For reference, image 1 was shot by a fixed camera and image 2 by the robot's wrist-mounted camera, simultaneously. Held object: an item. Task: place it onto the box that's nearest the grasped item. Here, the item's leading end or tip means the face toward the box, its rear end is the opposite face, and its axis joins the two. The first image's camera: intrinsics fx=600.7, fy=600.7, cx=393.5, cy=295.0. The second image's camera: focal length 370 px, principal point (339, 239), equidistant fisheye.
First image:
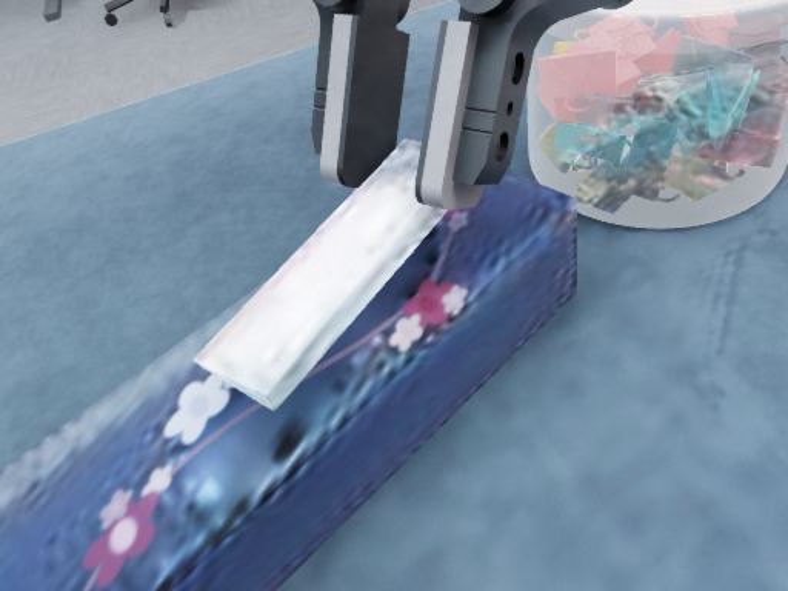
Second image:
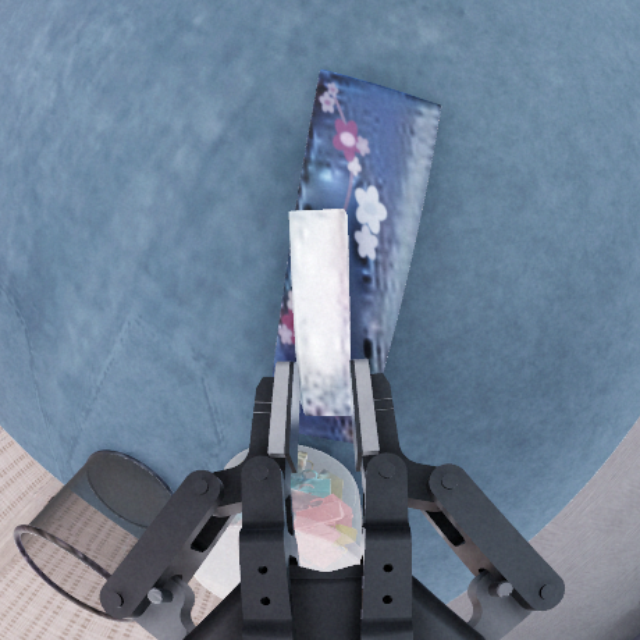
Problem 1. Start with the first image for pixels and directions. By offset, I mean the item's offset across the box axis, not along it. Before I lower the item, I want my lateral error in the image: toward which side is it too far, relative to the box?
The right.

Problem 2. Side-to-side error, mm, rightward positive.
16.7 mm

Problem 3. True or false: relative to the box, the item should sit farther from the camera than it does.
False

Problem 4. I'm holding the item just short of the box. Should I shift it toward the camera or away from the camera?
I should shift it toward the camera.
